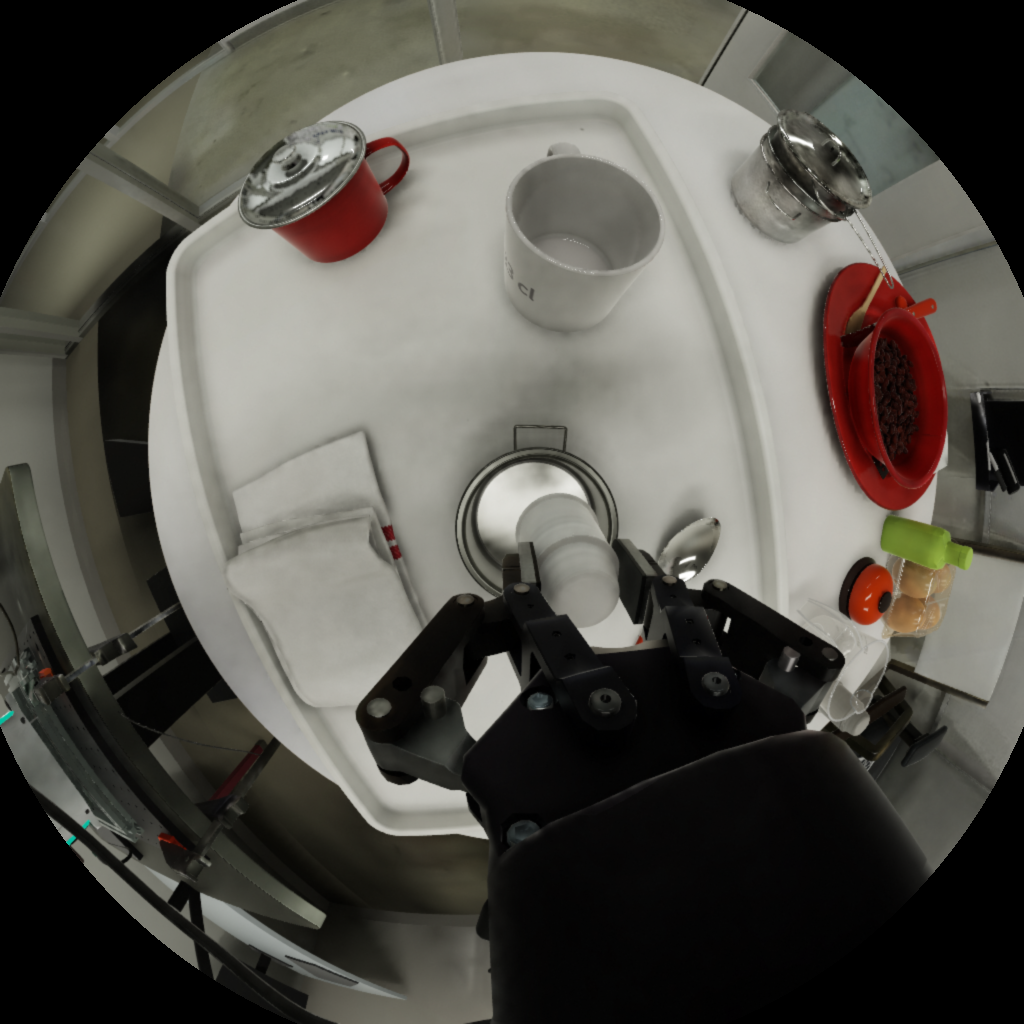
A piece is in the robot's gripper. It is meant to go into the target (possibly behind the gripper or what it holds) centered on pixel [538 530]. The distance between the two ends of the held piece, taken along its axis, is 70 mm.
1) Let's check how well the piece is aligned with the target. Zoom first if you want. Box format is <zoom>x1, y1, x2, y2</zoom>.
<zoom>400, 290, 740, 630</zoom>
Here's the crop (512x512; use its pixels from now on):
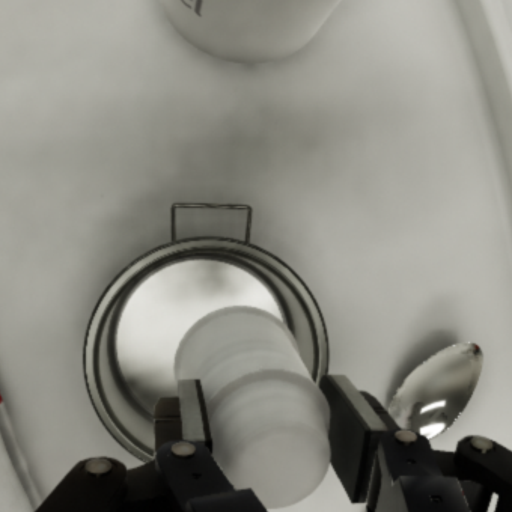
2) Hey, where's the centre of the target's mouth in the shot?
[209, 362]
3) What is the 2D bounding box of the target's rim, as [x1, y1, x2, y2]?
[97, 251, 317, 465]
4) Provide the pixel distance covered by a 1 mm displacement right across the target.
2.5
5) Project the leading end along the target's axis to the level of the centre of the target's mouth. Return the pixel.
[230, 354]
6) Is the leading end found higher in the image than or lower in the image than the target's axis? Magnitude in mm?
Higher, 3.5 mm
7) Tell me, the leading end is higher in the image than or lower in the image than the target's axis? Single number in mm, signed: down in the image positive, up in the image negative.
-3.5
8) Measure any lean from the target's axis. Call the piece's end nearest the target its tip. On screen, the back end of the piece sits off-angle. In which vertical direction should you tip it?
Up
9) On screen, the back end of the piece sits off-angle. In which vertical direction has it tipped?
Down
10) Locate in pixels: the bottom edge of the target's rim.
[207, 466]
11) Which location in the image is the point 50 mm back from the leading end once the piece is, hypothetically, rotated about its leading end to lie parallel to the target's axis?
[258, 406]
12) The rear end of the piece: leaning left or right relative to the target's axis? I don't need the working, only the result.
Right
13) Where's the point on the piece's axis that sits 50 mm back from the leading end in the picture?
[265, 434]
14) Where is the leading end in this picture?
[236, 365]
